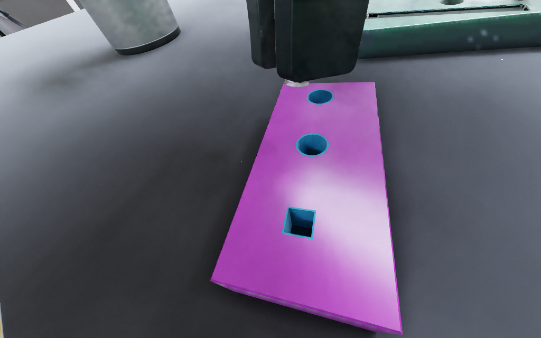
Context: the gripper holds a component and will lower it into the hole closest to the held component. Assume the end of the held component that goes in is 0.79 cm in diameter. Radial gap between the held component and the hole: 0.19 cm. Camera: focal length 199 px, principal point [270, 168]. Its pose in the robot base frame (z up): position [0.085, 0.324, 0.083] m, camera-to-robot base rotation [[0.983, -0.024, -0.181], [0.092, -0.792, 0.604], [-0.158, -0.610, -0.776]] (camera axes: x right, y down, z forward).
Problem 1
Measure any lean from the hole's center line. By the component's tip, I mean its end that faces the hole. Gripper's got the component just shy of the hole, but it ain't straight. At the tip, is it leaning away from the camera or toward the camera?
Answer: Toward
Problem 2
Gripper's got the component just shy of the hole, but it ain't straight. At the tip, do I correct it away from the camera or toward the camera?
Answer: Away
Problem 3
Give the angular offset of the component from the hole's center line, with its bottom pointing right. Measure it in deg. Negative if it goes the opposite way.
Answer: -8
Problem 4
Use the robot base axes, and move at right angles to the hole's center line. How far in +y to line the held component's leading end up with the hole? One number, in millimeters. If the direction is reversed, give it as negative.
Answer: -2.9
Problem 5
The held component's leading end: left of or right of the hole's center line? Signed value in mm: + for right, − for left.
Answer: -4.9
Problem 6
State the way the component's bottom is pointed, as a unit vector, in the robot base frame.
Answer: [-0.14, -0.20, -0.97]
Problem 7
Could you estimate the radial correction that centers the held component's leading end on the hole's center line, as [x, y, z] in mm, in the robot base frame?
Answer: [4.9, -2.9, 0.0]
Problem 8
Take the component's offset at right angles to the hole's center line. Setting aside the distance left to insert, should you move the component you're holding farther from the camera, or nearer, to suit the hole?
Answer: Nearer
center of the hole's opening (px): [312, 144]
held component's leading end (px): [296, 82]
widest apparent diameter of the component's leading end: 25 px
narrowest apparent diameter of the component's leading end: 8 px
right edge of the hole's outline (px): [327, 143]
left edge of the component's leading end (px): [284, 82]
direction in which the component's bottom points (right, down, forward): [-0.01, 0.76, 0.65]
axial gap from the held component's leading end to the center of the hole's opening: 25.5 mm
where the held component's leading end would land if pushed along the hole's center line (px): [300, 140]
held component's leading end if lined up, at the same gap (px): [312, 86]
